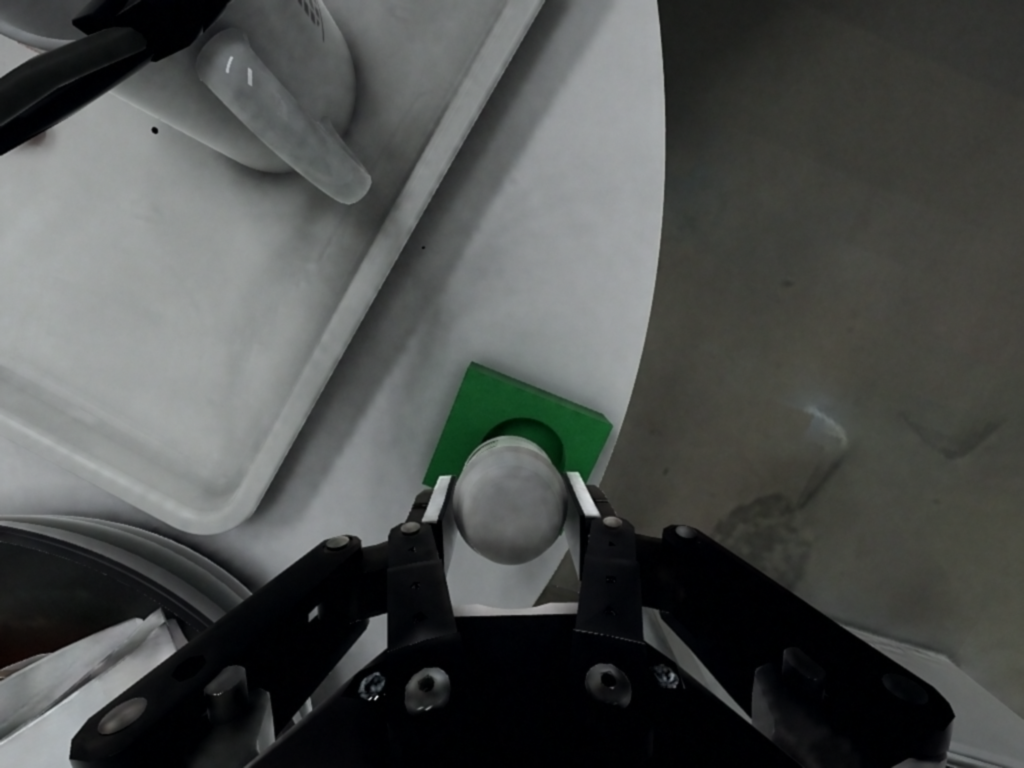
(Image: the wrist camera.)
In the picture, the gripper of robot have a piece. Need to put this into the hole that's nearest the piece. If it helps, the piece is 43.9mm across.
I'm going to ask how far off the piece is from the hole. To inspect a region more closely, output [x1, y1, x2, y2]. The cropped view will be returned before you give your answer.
[350, 340, 710, 700]
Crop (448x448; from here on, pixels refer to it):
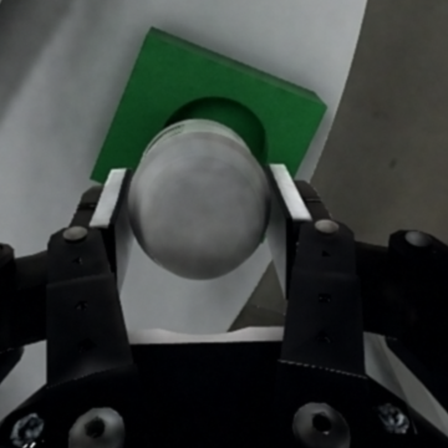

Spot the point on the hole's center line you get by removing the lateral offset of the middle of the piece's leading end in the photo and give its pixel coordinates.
(215, 174)

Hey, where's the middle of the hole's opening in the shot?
(213, 149)

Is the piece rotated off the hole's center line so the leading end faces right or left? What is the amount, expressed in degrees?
1.3° left

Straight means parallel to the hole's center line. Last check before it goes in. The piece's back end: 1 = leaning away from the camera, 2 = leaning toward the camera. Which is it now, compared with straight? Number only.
2

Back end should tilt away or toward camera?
away

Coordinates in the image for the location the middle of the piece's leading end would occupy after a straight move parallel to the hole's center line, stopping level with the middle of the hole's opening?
(197, 153)

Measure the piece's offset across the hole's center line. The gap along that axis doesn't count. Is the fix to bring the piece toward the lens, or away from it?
Toward the lens, 1 mm.

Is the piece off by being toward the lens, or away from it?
Away from the lens, 1 mm.

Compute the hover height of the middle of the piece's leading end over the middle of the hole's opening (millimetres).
24

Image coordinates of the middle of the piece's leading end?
(197, 178)

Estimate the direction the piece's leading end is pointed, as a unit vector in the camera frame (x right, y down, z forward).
[-0.02, 0.11, 0.99]

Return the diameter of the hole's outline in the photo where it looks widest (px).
110

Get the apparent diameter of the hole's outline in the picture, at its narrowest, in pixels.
103

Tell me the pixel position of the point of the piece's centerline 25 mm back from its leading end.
(198, 189)
